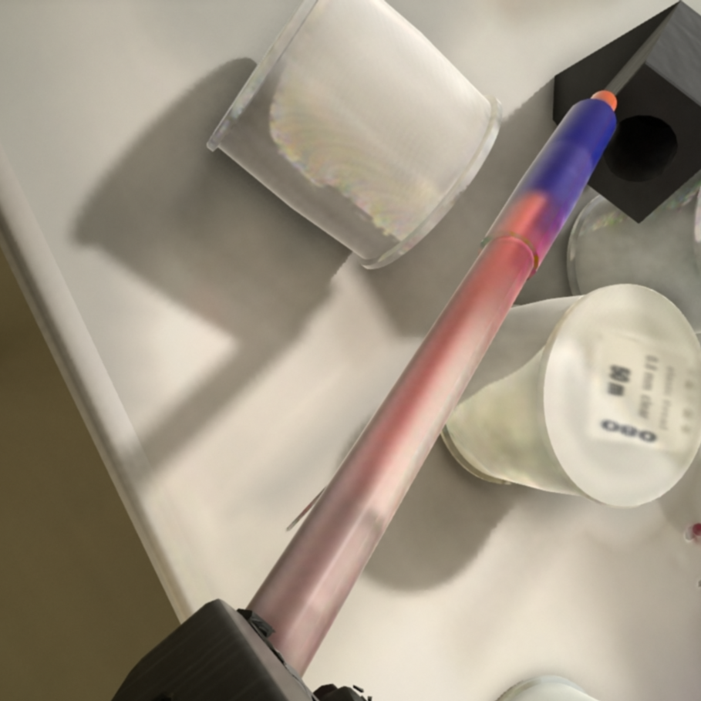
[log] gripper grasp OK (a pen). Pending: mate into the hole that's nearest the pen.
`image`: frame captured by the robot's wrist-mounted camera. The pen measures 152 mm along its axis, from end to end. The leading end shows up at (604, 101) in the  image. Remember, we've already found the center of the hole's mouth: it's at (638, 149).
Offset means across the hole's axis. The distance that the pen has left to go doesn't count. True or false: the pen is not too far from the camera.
True

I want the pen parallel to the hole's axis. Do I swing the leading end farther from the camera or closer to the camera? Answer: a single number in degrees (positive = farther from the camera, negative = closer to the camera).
-1

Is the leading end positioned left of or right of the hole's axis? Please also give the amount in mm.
left, 11.5 mm

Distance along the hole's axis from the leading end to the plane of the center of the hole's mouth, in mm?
9.2 mm

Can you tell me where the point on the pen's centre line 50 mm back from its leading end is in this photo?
(533, 217)

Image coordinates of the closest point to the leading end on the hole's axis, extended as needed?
(629, 168)

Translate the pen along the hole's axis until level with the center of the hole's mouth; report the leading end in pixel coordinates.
(614, 84)

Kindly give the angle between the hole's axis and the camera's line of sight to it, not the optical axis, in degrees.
26°
